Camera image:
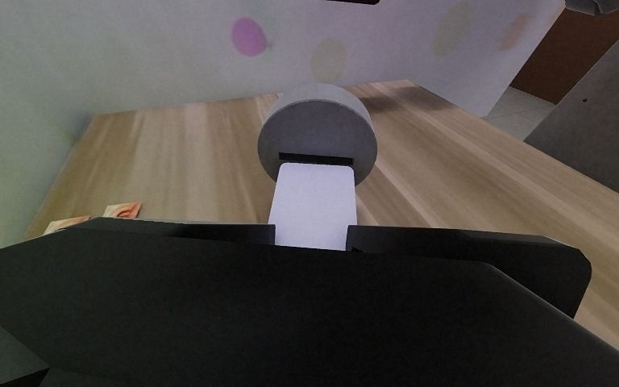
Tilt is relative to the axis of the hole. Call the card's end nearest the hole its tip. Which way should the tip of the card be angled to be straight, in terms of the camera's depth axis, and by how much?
Away from the camera, 7°

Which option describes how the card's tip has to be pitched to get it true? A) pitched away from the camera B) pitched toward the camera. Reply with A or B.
A

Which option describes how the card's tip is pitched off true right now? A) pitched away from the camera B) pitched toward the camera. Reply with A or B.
B

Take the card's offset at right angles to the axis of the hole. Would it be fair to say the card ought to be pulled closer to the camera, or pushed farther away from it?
pulled

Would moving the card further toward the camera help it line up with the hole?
Yes

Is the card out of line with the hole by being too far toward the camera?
No

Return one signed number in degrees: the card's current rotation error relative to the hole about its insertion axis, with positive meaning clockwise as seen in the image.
-2

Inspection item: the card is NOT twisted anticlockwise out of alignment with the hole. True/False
False

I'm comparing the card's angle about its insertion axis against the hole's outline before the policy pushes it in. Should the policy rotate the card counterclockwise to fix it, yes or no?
No.
